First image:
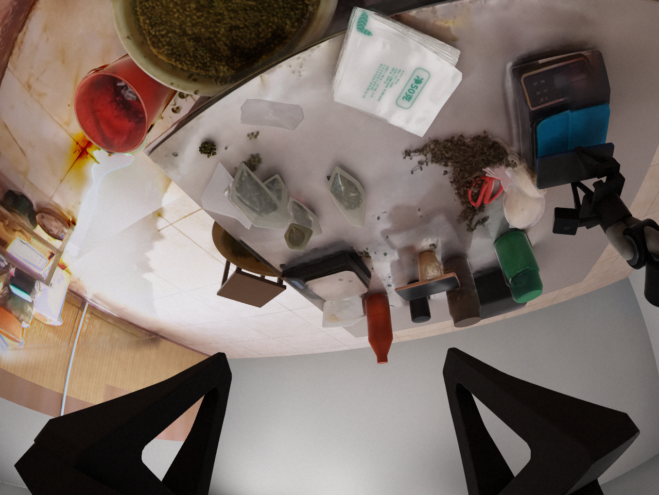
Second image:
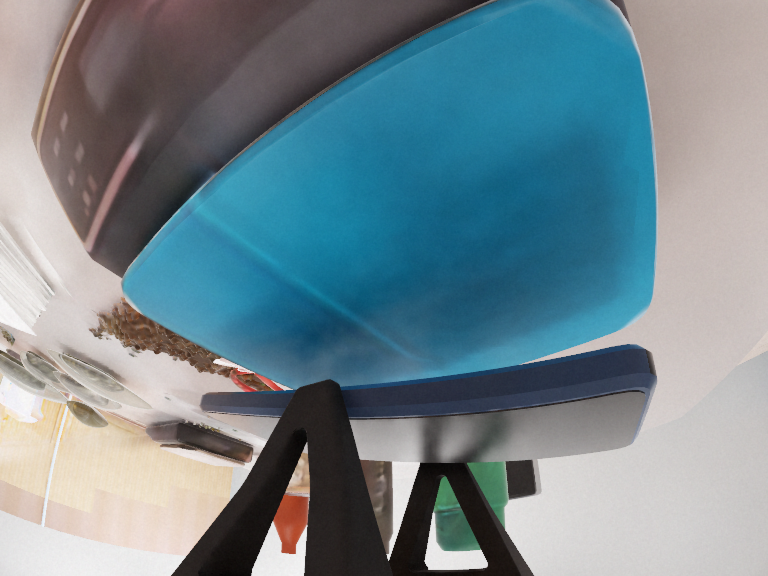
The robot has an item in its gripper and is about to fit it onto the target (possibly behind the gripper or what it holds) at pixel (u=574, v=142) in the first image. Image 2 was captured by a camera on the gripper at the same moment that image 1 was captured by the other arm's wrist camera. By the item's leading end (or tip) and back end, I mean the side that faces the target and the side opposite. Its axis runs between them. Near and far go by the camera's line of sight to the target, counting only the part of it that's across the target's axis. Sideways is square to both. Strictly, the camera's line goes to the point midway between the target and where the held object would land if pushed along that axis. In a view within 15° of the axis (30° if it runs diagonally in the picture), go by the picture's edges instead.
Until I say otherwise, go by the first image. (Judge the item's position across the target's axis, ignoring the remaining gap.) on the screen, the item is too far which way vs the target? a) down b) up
a
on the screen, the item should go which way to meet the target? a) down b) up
b
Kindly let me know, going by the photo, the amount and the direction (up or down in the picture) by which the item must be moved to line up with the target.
Up, 26.1 mm
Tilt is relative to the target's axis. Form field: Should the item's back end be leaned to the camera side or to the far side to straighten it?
The back end should be leaned 7° to the far side.
